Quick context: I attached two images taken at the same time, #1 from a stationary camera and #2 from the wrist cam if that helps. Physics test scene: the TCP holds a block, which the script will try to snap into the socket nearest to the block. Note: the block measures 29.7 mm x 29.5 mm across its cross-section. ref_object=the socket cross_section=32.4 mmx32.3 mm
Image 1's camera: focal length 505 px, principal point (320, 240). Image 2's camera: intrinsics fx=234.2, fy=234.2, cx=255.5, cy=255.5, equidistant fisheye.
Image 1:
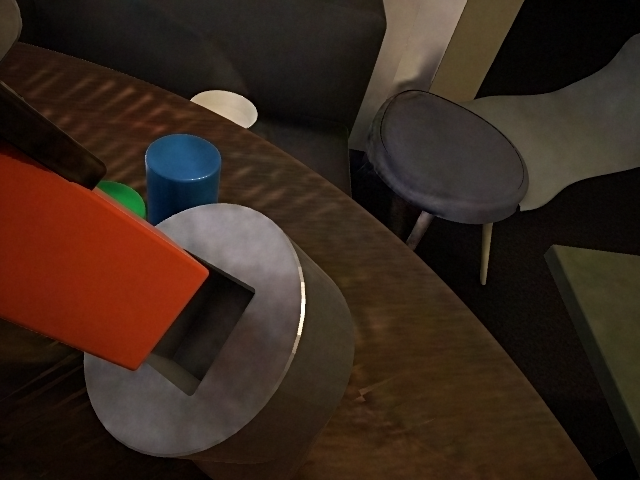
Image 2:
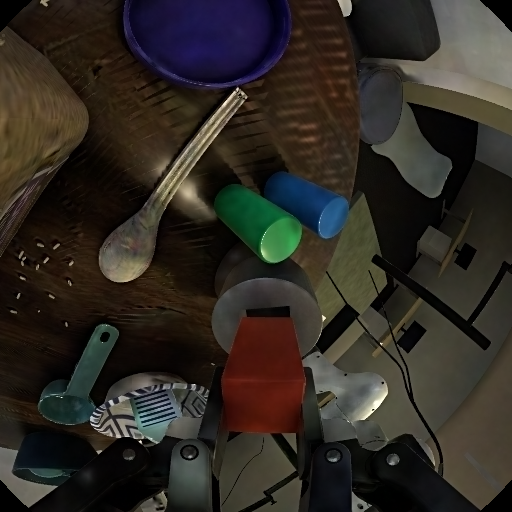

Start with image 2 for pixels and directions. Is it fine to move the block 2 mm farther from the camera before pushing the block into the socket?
No. Swing the block's tail end 12° farther from the camera, pivoting on its leading end. Twist it 6° counterclockwise, as seen from its tail end. Then make that move, and slide it straight in.
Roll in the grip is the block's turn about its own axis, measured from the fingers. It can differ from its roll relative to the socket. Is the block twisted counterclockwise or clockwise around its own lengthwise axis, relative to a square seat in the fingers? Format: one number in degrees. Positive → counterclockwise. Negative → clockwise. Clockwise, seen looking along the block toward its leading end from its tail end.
0
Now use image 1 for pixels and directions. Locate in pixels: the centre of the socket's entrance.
(185, 316)
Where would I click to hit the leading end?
(151, 297)
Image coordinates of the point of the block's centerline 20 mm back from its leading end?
(86, 261)
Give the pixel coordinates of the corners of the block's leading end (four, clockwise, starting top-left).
(163, 233), (213, 273), (136, 374), (97, 317)
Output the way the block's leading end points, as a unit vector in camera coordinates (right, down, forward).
[0.52, 0.49, 0.70]
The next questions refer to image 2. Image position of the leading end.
(266, 339)
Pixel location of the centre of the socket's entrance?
(266, 329)
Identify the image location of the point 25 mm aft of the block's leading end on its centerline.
(265, 362)
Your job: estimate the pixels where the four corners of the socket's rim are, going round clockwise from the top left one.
(237, 309), (290, 305), (293, 345), (245, 348)
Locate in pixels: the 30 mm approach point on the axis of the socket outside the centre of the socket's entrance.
(265, 361)
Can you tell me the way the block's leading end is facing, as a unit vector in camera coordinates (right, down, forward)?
[0.07, -0.13, 0.99]
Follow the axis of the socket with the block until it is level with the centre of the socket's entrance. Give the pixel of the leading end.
(267, 326)
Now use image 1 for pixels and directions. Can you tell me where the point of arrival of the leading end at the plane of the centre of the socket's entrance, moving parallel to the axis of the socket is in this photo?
(181, 312)
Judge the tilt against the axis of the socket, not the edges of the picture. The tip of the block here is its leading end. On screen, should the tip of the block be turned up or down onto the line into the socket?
up
